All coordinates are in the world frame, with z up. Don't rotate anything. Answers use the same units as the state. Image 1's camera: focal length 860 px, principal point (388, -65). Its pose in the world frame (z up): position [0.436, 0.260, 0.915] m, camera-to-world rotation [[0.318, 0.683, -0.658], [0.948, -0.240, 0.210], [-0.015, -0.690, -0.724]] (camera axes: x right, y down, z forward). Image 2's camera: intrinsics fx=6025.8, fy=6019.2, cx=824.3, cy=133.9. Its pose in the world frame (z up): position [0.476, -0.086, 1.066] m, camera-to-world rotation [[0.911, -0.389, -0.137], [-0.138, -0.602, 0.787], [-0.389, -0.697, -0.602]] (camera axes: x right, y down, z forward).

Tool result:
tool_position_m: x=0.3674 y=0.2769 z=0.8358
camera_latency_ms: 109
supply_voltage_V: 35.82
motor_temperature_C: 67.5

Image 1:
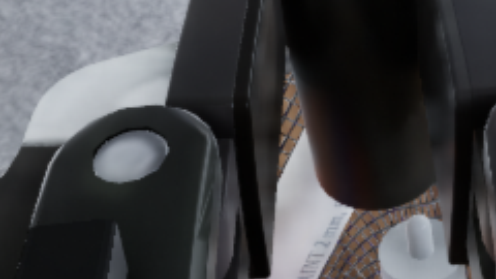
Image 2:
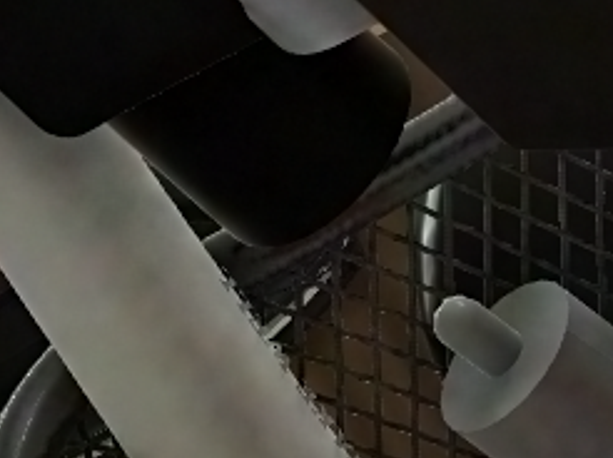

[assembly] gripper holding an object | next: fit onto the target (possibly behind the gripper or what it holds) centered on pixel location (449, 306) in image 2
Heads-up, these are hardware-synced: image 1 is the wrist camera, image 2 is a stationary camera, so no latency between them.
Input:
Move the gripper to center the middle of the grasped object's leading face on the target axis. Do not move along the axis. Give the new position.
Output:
x=0.3679 y=0.2828 z=0.8358

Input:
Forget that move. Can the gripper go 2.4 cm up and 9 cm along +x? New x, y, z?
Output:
x=0.4574 y=0.2769 z=0.8598

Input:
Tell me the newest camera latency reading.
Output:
109 ms
